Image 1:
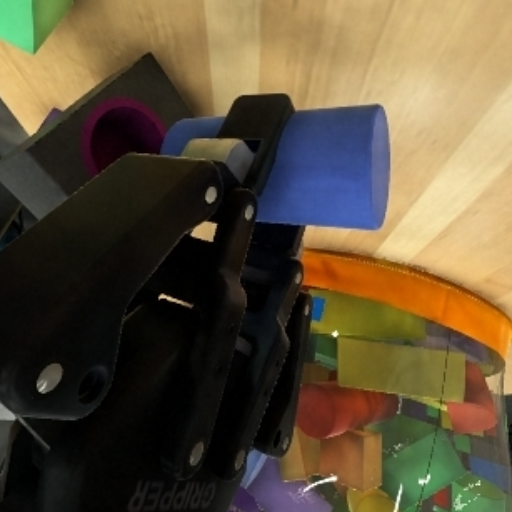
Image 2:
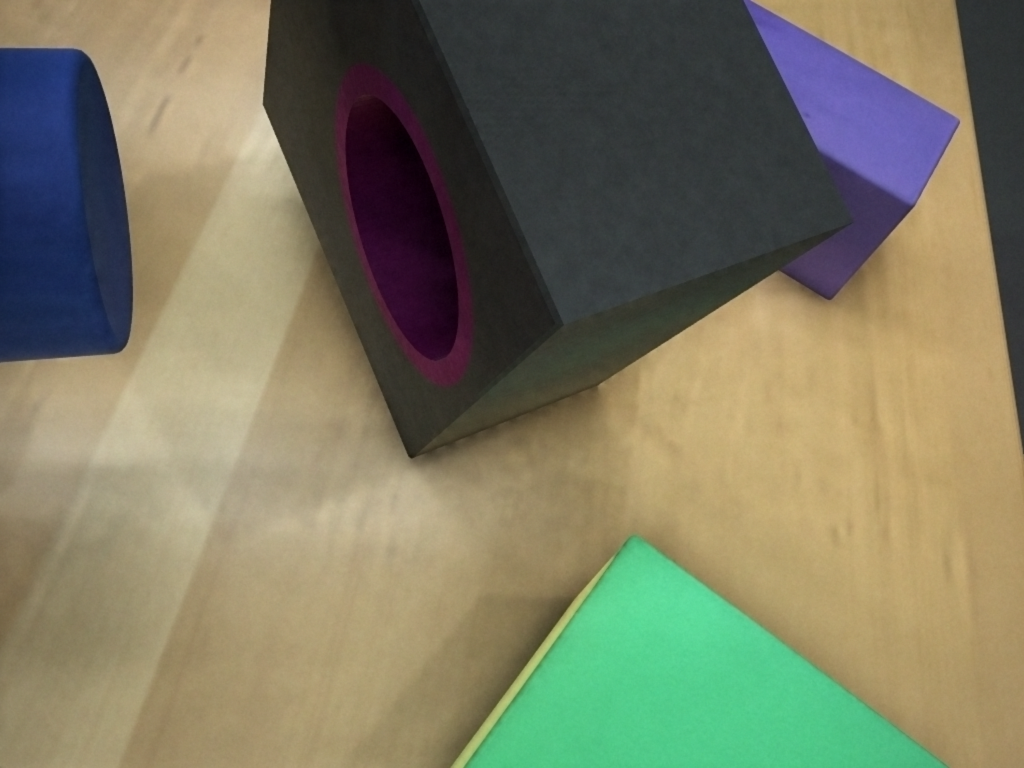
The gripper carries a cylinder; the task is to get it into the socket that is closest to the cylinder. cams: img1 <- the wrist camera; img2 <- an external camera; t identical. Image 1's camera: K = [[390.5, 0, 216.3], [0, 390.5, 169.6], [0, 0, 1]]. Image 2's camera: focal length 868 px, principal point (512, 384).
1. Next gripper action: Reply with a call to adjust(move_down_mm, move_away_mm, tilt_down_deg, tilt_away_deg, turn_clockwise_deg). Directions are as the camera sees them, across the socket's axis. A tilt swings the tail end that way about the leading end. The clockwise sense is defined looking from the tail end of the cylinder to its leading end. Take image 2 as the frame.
adjust(14.1, 4.7, 13, -10, 0)
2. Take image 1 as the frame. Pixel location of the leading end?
(187, 167)
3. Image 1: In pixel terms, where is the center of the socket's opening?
(131, 150)
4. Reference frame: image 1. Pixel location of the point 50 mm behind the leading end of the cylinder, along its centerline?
(305, 169)
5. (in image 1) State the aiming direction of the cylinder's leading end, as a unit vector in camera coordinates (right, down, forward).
[-0.85, -0.02, 0.52]
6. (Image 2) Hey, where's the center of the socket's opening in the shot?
(397, 233)
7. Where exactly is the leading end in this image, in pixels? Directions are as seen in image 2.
(109, 206)
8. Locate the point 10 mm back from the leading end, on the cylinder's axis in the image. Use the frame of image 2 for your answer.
(27, 208)
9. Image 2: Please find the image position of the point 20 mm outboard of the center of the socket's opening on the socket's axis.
(277, 267)
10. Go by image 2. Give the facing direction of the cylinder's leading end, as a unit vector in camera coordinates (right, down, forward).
[0.96, -0.09, 0.27]
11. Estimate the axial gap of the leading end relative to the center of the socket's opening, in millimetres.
39.8 mm
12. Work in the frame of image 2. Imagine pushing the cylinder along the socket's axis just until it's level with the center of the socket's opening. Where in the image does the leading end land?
(381, 142)
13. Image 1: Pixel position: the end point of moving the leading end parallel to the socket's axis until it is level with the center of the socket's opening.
(133, 180)
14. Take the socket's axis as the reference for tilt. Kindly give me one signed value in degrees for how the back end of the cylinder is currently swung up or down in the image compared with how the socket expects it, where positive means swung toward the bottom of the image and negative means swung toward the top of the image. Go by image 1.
+12°
